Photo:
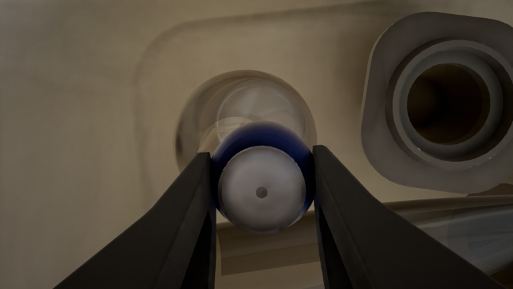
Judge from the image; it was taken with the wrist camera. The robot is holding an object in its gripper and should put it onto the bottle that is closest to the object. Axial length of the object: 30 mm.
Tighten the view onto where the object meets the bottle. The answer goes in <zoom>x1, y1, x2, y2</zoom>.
<zoom>170, 79, 380, 289</zoom>
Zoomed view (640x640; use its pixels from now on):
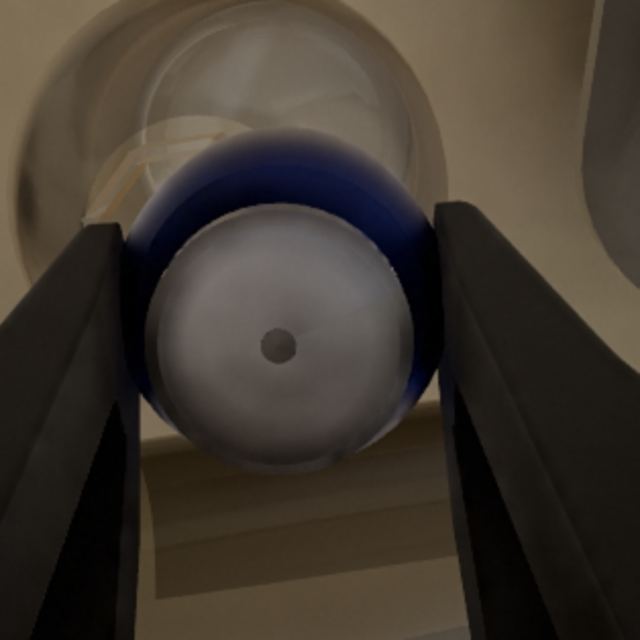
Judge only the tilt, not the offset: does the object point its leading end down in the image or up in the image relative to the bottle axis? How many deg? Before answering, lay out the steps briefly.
Leading end at [283, 279]
30 mm back along its center line: [278, 346]
If it were straight, that would be at [266, 343]
The difference has a component of 3.2 px down in the image
At about 14.63 px/mm, that's 3.2 / 14.63 = 0.2 mm
Its tail end leans asin(0.2 / 30) = 0° that way
Answer: 0°
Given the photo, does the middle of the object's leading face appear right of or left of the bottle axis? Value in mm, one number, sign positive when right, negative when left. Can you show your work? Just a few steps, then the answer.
Leading end at [283, 279], bottle at [187, 243]
Gap along the axis ≈ 18.1 mm
Pushed straight on, it lands at [290, 252]
Its miss has a component of 102.7 px right
Scale that way ≈ 10.2 px/mm
Offset = 102.7 / 10.2 = 10.1 mm
Answer: 10.1
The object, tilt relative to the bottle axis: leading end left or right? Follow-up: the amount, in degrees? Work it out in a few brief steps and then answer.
Leading end at [283, 279]
30 mm back along its center line: [278, 346]
If it were straight, that would be at [266, 343]
The difference has a component of 12.3 px right
At about 14.81 px/mm, that's 12.3 / 14.81 = 0.8 mm
Its tail end leans asin(0.8 / 30) = 2° that way, so its leading end points left
Answer: 2° left
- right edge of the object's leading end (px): [436, 279]
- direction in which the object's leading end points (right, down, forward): [0.02, -0.10, 0.99]
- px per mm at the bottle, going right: 10.2
